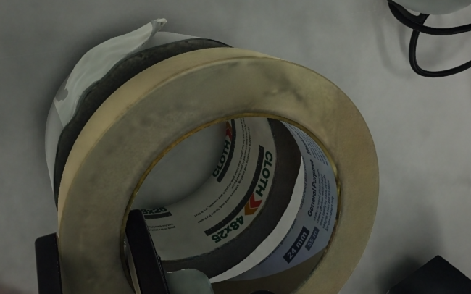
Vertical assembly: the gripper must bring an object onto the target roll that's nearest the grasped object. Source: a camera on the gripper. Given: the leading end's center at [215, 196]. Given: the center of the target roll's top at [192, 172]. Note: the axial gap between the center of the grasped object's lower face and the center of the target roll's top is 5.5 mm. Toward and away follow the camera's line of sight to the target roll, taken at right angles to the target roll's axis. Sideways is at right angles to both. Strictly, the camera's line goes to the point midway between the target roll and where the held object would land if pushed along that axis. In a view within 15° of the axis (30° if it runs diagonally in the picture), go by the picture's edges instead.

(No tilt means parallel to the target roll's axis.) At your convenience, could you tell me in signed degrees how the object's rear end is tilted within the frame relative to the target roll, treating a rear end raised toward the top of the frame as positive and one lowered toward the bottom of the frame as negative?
-4°
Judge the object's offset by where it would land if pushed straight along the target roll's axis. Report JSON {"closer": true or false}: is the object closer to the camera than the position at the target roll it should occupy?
{"closer": false}
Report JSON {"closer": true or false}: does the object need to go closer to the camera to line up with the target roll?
{"closer": true}
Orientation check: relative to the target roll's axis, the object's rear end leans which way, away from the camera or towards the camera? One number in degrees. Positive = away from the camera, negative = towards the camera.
-1
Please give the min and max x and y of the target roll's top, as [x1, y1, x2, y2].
[52, 38, 302, 289]
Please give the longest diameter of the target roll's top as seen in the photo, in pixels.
268
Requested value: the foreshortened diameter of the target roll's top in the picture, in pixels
231
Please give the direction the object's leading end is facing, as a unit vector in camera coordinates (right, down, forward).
[-0.35, -0.27, 0.90]
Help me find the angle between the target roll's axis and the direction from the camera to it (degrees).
30
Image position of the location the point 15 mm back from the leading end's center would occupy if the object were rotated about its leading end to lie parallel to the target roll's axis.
[232, 212]
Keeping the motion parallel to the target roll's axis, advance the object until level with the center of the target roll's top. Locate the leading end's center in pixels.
[210, 191]
